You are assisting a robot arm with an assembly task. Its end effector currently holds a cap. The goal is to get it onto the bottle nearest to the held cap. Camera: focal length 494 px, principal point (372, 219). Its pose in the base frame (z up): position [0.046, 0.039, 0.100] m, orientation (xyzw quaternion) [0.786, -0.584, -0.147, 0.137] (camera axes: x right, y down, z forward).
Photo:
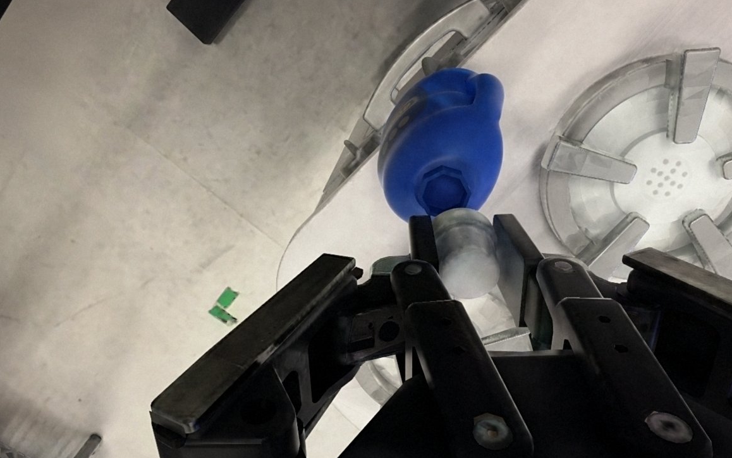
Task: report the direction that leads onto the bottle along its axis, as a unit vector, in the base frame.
[0.00, 0.00, -1.00]
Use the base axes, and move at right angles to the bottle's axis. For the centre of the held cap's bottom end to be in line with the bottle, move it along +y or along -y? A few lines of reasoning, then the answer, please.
Move right ≈ -2.1 mm, along [0.49, -0.87, 0.00]
Move to the far side ≈ -11.3 mm, along [-0.87, -0.49, 0.00]
y: -2.1 × -0.87 + -11.3 × -0.49 = 7.4 mm
Answer: +y
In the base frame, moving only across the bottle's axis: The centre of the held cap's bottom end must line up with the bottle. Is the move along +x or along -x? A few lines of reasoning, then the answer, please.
Move right ≈ -2.1 mm, along [0.49, -0.87, 0.00]
Move to the far side ≈ -11.3 mm, along [-0.87, -0.49, 0.00]
x: -2.1 × 0.49 + -11.3 × -0.87 = 8.8 mm
Answer: +x
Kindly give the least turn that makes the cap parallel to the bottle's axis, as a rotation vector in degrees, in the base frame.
[-5, 4, 0]
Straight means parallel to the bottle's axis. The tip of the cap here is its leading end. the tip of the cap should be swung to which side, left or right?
right
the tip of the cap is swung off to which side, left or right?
left
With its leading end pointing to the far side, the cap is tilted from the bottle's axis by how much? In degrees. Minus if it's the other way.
-6
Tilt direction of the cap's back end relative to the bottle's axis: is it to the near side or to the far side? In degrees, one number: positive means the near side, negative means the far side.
-6
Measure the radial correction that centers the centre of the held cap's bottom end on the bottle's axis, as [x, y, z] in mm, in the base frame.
[8.8, 7.4, 0.0]
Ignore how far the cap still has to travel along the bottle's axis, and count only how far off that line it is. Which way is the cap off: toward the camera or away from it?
Away from the camera, 11.3 mm.
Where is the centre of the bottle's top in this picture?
(444, 195)
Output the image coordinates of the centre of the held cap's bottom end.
(458, 238)
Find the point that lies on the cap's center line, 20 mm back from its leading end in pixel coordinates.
(468, 269)
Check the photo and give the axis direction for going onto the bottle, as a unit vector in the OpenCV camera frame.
[0.07, -0.39, 0.92]
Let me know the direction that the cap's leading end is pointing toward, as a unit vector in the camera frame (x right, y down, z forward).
[0.00, -0.47, 0.88]
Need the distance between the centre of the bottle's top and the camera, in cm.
18.6 cm
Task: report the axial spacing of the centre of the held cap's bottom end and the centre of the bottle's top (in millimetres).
14.4 mm
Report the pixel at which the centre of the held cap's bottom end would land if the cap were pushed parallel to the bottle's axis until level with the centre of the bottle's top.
(455, 222)
